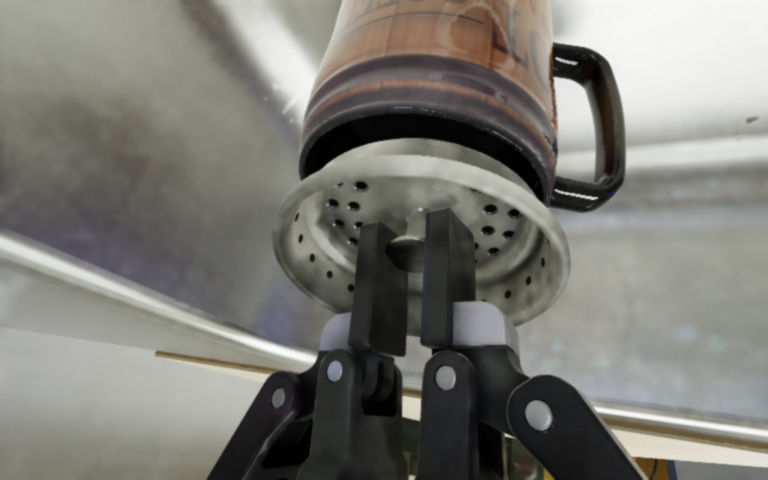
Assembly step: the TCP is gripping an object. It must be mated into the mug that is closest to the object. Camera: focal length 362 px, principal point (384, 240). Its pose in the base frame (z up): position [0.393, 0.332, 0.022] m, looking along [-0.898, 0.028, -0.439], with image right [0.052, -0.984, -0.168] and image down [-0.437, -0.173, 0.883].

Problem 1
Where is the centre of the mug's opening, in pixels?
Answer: (418, 202)
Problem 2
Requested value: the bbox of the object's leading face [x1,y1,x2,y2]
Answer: [326, 134, 523, 270]
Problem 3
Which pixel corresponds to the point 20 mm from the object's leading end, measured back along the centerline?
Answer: (413, 267)
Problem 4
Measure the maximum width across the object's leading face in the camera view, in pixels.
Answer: 199 px
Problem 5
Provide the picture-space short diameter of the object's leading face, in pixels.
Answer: 135 px
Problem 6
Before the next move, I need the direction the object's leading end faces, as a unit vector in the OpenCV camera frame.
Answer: [0.16, -0.78, 0.60]
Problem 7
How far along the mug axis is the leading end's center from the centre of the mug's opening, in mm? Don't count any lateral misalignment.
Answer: 9.3 mm
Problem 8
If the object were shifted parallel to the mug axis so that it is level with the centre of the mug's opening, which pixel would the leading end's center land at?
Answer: (423, 193)
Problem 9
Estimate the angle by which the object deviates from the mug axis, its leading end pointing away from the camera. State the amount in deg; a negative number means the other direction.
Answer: +11
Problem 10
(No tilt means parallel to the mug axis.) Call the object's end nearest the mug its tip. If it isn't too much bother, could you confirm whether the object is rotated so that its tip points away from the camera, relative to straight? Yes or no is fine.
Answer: Yes
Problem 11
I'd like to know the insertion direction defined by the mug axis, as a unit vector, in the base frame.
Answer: [0.00, 0.00, -1.00]
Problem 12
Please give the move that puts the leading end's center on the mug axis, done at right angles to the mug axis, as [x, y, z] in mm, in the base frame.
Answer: [-6.2, 1.0, 0.0]
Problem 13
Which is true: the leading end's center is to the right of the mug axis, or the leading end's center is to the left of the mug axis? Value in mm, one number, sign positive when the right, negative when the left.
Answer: +1.4
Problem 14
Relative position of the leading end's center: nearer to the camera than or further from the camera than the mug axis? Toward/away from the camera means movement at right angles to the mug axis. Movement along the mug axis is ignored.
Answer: Nearer
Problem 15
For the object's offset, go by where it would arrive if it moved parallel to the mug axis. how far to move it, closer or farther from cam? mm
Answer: farther, 6.1 mm
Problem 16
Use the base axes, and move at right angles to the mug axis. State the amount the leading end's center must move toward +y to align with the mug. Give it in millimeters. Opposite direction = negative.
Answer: +1.0
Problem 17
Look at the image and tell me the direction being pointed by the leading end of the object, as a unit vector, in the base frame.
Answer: [-0.19, -0.01, -0.98]
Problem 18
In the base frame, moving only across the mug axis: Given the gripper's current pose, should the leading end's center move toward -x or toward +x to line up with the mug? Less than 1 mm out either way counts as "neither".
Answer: -x
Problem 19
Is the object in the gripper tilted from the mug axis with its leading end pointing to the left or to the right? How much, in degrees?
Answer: 0°
